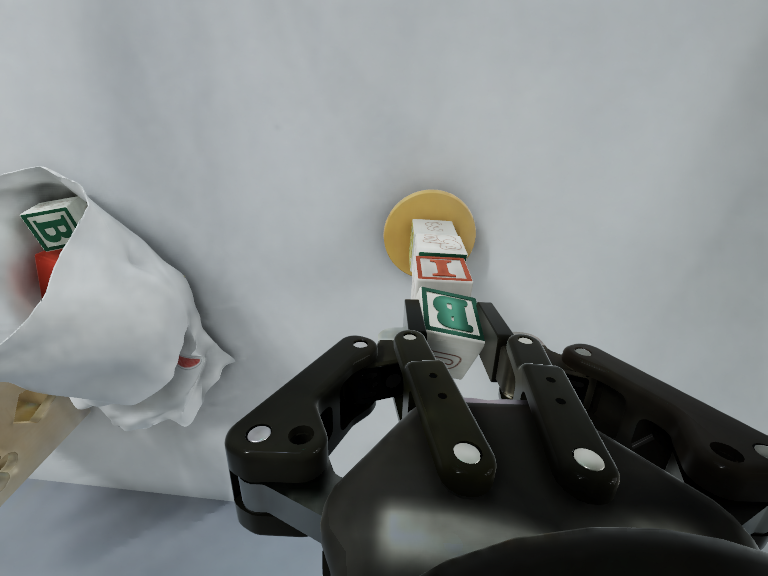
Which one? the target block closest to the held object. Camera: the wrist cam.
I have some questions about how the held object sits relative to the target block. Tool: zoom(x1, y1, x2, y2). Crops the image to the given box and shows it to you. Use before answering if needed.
zoom(390, 270, 530, 410)
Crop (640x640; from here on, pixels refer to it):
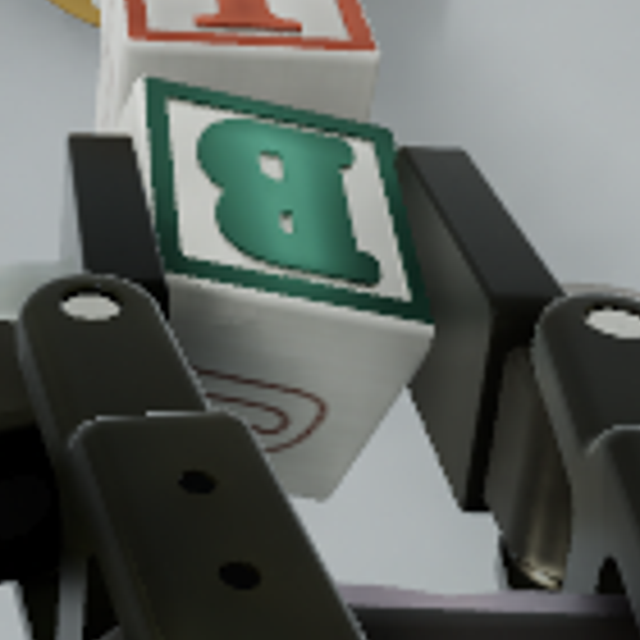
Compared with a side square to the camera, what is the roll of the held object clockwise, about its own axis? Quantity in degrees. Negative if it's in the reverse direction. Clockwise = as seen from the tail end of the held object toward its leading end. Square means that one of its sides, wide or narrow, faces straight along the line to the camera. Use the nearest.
+25
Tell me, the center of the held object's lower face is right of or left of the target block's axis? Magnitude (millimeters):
Left, 2.7 mm
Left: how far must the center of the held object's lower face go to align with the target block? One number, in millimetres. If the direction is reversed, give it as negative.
-2.7
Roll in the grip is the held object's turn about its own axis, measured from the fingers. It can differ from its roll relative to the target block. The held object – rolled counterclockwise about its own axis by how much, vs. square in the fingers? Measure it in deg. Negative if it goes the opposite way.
-13
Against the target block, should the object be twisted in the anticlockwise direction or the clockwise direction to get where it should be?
anticlockwise
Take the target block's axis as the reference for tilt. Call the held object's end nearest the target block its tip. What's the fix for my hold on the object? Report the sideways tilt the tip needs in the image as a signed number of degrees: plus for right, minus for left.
-2°
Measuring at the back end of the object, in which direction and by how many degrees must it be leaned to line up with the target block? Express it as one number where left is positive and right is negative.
-2°
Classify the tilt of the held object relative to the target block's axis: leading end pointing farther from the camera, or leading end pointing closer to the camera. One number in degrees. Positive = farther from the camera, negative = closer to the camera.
-10
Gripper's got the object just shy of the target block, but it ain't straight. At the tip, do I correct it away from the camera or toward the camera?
Away
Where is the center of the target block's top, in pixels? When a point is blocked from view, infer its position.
(237, 157)
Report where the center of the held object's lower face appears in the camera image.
(221, 192)
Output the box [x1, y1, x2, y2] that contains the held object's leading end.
[60, 68, 396, 300]
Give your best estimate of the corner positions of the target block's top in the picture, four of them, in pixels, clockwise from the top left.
(123, 39), (386, 53), (343, 266), (101, 254)
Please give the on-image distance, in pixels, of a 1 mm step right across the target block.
8.4
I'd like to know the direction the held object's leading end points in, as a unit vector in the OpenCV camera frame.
[0.03, -0.64, 0.77]
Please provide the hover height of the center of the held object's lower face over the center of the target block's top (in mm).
6.8 mm
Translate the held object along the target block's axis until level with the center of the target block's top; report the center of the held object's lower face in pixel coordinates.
(215, 160)
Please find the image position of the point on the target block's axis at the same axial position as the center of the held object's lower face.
(244, 189)
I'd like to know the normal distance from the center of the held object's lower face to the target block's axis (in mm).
2.7 mm
